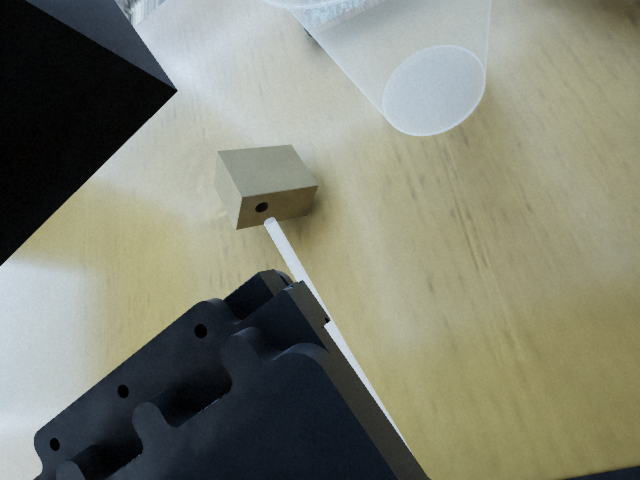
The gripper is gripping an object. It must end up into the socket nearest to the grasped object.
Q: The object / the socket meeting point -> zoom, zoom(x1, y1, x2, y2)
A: zoom(240, 160, 350, 270)
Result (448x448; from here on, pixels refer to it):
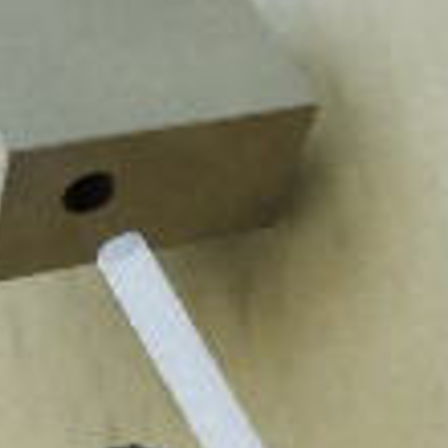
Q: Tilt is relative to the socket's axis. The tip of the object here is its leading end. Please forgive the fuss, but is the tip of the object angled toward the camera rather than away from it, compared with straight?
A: Yes
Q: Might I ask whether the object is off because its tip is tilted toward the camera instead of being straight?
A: Yes
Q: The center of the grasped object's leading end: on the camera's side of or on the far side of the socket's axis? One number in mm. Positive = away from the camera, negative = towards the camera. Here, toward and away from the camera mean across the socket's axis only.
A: -5.2
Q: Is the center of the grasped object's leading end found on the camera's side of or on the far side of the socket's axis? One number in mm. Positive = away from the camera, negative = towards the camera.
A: -5.2
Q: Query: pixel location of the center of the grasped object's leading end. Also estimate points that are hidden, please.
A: x=120, y=249
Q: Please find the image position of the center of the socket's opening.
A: x=89, y=193
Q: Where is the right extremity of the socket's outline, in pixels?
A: x=115, y=179
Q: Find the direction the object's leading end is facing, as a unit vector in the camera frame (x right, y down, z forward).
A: [-0.49, -0.77, 0.40]
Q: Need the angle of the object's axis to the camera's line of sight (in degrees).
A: 60
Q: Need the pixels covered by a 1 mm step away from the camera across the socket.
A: 4.4
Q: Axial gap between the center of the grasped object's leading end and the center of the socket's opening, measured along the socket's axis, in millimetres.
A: 14.2 mm
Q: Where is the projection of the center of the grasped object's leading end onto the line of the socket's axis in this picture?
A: x=131, y=268
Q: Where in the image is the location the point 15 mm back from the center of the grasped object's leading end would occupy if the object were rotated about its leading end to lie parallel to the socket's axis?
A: x=168, y=336
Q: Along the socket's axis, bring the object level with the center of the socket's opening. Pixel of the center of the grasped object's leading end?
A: x=77, y=173
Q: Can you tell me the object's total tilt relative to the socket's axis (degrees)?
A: 4
